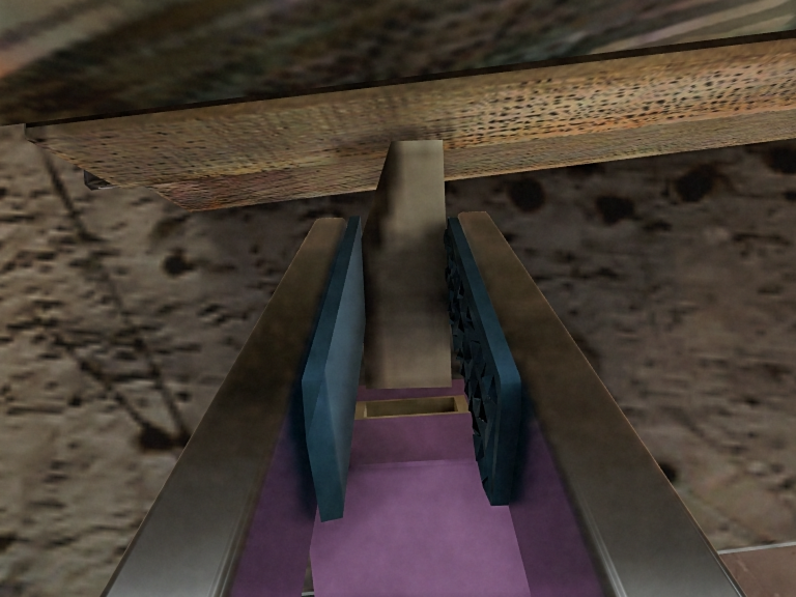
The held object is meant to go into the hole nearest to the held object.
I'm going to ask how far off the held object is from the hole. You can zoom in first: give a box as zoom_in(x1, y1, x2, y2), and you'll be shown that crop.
zoom_in(150, 100, 610, 560)
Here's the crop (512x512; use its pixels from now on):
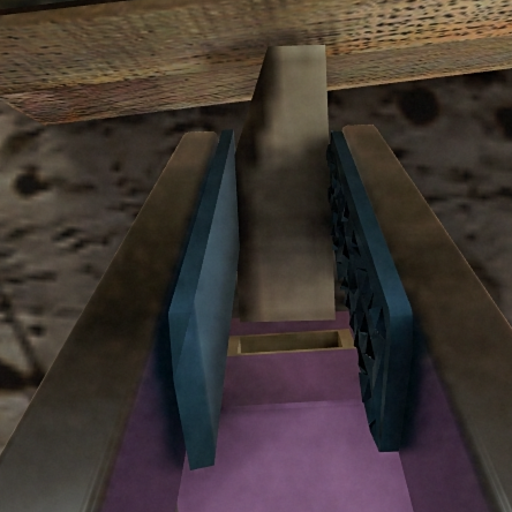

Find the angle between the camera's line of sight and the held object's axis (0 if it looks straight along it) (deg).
69.2 degrees

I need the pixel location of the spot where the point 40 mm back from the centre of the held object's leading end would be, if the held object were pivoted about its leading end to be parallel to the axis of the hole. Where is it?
(273, 103)

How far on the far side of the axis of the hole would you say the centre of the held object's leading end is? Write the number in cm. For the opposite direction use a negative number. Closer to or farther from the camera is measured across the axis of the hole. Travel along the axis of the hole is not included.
0.07

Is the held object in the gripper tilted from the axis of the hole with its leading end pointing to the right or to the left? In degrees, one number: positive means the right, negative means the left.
-1.2

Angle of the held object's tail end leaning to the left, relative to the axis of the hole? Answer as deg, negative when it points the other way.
-1.2

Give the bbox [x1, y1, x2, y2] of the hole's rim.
[237, 331, 342, 353]

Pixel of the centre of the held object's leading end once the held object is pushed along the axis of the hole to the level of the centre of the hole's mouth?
(289, 340)

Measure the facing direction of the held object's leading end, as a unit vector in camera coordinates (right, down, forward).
[0.04, 0.98, 0.18]

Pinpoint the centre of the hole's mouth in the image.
(289, 342)

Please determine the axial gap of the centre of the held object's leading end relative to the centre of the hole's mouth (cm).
0.51 cm

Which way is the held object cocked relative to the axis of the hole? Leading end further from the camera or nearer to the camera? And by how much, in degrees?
Further, 0.2 degrees

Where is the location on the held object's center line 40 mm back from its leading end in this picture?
(278, 103)

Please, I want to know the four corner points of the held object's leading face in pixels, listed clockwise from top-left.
(242, 311), (332, 309), (335, 319), (239, 322)
